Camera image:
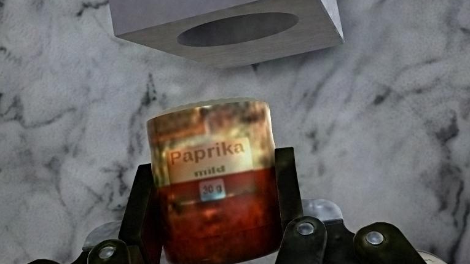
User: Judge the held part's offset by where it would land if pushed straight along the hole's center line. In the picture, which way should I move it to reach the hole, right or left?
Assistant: right

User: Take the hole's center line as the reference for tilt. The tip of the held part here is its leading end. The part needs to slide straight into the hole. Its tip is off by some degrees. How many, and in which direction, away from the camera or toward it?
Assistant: 3 degrees, away from the camera.
